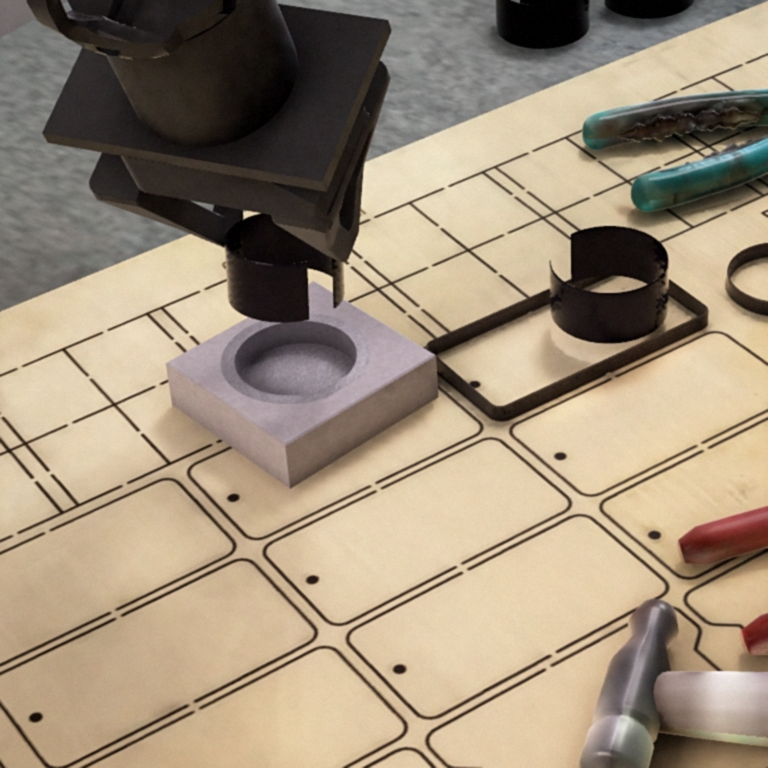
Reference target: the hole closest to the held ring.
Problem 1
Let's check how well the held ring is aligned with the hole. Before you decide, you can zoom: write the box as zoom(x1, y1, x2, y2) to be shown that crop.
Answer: zoom(160, 200, 420, 460)
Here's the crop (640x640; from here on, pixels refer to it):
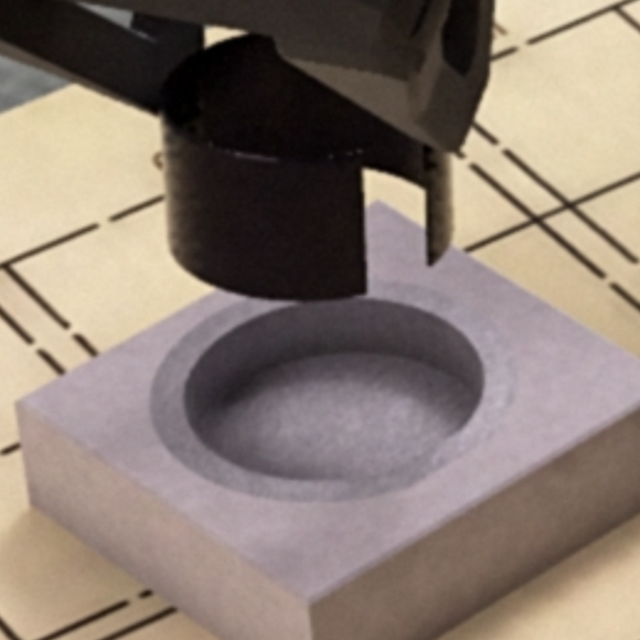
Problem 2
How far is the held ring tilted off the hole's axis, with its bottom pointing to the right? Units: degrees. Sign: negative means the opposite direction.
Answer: -3
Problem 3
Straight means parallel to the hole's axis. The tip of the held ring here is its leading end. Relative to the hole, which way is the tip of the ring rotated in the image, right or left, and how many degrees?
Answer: Left, 3 degrees
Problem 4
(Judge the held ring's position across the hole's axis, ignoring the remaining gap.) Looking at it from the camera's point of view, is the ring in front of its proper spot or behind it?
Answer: behind
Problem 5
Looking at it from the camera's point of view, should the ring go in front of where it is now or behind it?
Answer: front
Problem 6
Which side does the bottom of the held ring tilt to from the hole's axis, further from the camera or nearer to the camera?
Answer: nearer
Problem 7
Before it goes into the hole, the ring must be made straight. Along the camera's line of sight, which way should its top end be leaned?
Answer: Toward the camera
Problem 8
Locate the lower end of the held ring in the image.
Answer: [310, 230]
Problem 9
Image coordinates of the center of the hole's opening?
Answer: [333, 387]
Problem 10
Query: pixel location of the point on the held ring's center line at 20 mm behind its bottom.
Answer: [305, 113]
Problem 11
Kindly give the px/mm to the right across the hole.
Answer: 6.5
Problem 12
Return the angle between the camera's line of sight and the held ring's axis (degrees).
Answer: 61°
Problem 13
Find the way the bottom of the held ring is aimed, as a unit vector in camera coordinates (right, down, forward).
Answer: [0.01, 0.86, 0.52]
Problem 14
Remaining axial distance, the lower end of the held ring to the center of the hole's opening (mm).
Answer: 27.2 mm
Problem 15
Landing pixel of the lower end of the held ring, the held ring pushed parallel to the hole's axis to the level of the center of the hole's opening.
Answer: [326, 374]
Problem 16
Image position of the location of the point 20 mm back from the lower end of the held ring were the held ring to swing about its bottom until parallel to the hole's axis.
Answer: [298, 121]
